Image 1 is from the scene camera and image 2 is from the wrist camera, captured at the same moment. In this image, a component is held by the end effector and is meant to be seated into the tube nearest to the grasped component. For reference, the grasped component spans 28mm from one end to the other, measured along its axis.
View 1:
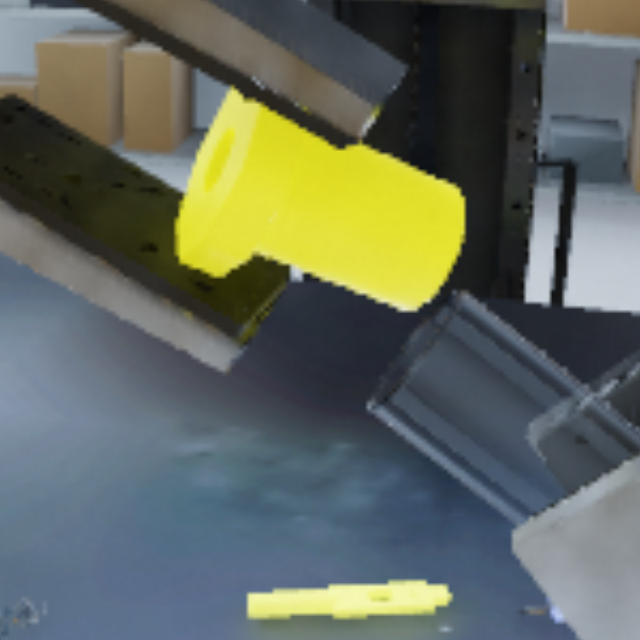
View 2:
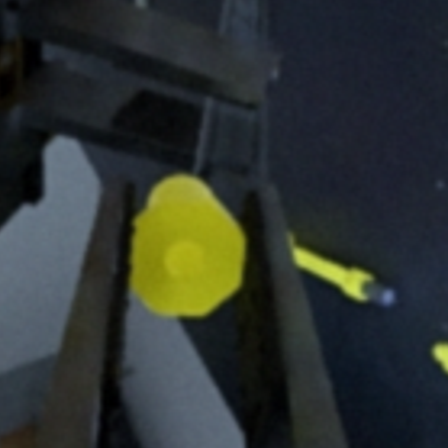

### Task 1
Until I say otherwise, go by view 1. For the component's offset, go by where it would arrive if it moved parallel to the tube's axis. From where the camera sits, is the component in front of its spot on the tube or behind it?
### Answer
in front
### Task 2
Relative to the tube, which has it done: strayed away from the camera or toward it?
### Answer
toward
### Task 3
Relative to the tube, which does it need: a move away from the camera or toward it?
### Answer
away
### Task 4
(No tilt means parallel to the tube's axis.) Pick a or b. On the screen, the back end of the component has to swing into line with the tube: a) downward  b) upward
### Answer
b
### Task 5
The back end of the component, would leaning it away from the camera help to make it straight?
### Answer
Yes
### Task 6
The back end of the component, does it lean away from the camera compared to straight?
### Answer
No
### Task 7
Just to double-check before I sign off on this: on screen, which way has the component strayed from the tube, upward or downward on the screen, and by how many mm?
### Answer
Upward, 10.9 mm
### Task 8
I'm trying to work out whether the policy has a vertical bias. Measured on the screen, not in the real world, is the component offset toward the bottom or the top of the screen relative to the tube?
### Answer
Top
